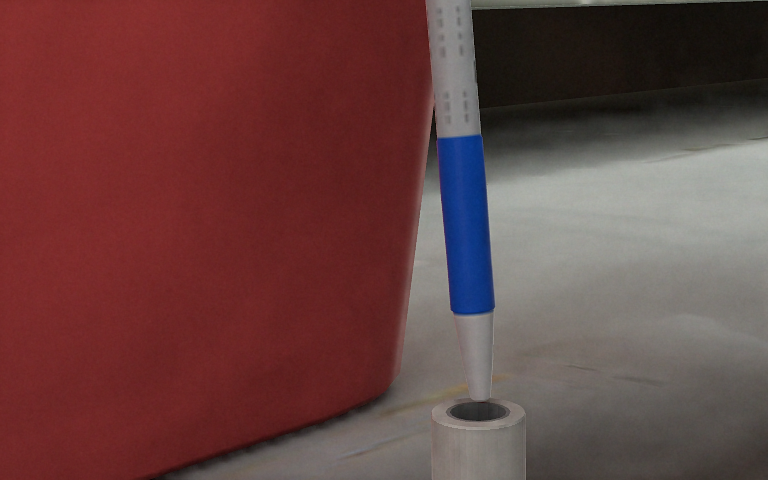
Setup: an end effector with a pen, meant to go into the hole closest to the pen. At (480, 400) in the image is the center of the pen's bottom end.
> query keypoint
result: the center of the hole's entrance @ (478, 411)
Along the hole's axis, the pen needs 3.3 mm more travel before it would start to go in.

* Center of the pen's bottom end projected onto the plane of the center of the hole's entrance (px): (480, 414)
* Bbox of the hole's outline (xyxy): [450, 403, 505, 420]
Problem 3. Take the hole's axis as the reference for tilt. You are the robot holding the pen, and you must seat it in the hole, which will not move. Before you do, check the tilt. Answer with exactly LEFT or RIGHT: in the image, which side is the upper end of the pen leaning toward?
LEFT
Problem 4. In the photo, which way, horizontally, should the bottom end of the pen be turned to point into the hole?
Left
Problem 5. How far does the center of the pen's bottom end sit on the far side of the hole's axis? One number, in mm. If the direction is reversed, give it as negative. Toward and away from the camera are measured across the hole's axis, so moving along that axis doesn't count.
-1.9
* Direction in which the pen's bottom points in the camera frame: [0.09, 0.99, 0.11]
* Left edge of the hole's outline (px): (449, 411)
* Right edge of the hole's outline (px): (506, 411)
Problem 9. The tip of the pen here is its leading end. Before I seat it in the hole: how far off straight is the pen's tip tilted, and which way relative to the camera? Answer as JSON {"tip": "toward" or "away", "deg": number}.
{"tip": "toward", "deg": 4.2}
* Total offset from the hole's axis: 2.0 mm
